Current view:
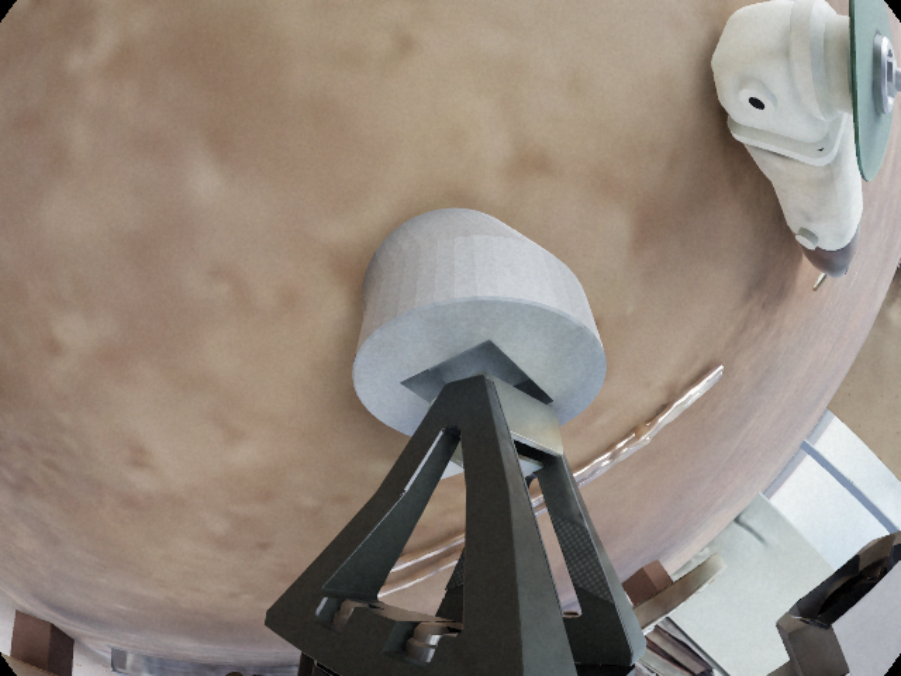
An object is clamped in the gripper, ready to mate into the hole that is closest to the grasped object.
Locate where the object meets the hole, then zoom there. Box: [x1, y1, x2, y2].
[370, 190, 680, 500]
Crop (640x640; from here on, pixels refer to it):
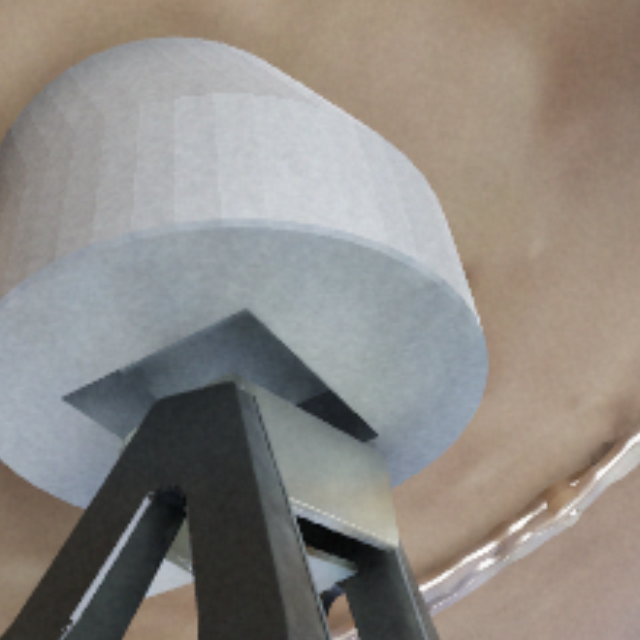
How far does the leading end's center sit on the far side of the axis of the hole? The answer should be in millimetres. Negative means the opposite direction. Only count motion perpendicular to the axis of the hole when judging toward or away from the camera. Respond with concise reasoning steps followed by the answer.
Leading end at x=254, y=441, hole at x=227, y=419
Gap along the axis ≈ 0.7 mm
Pushed straight in, it lands at x=253, y=437
Its miss has a component of 19.8 px to the far side
Scale that way ≈ 3.61 px/mm
Offset = 19.8 / 3.61 = 5.5 mm
Answer: +5.5
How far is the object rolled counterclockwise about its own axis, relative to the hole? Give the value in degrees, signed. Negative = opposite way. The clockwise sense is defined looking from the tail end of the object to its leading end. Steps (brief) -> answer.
Across its leading end, its midline runs from x=199, y=470 to x=315, y=408
Matched to the hole, that would run from x=190, y=465 to x=324, y=414
So it's rolled about 11° counterclockwise
Answer: +11
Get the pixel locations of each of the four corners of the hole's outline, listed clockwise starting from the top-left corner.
x=59, y=397, x=246, y=307, x=380, y=436, x=213, y=497
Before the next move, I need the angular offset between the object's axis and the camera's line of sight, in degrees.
59°
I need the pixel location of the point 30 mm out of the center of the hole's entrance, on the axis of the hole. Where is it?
x=234, y=615
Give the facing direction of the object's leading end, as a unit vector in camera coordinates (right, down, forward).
[0.02, -0.76, 0.65]
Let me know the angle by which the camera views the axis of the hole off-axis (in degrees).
57°
